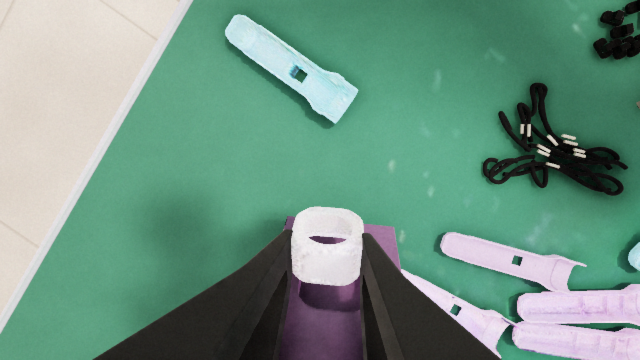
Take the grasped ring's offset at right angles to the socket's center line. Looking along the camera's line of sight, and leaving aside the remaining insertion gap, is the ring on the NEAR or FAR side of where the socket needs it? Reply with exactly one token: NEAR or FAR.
NEAR

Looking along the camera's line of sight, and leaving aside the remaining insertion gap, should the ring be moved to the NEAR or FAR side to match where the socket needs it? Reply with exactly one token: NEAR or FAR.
FAR

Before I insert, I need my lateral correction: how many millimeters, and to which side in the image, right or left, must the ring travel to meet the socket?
3.9 mm, right

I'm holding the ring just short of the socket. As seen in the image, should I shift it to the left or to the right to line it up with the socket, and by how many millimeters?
To the right, 3.9 mm

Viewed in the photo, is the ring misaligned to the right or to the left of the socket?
Left
